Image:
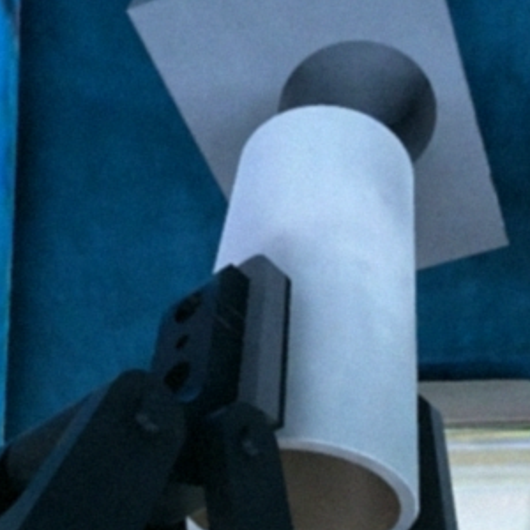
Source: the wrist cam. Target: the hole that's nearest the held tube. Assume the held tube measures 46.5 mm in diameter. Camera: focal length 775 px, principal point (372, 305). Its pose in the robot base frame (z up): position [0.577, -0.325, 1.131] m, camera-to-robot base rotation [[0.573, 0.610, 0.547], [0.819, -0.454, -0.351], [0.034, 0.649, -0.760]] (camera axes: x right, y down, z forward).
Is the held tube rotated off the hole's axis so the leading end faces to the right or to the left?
right

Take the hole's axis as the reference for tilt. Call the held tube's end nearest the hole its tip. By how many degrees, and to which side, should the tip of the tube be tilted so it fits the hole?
3° to the left

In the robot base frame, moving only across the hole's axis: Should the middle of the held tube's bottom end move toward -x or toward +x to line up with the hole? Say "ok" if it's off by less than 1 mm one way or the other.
+x

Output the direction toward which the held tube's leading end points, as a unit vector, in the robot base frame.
[-0.06, 0.11, -0.99]

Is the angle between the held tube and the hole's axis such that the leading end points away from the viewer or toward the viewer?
toward

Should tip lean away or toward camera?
away

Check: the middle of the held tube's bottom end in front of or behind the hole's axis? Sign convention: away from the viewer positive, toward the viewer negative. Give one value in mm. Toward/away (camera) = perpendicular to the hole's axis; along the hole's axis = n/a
+1.7

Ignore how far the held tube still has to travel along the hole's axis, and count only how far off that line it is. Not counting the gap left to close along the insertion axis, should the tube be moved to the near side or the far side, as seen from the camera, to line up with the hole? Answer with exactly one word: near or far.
near

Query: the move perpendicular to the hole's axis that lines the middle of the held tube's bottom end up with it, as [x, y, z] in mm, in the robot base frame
[3.9, 8.3, 0.0]

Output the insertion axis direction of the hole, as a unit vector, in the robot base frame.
[0.00, 0.00, -1.00]

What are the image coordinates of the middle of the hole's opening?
(357, 117)

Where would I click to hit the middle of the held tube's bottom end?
(326, 180)

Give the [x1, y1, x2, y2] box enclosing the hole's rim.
[278, 40, 436, 185]

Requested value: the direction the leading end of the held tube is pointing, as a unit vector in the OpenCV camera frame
[0.03, -0.73, 0.68]

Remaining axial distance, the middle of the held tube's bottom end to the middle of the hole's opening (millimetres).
32.8 mm

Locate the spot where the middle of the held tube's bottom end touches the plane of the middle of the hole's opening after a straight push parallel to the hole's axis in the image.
(327, 122)

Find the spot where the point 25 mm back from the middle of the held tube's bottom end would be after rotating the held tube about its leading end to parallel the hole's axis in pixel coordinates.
(325, 234)
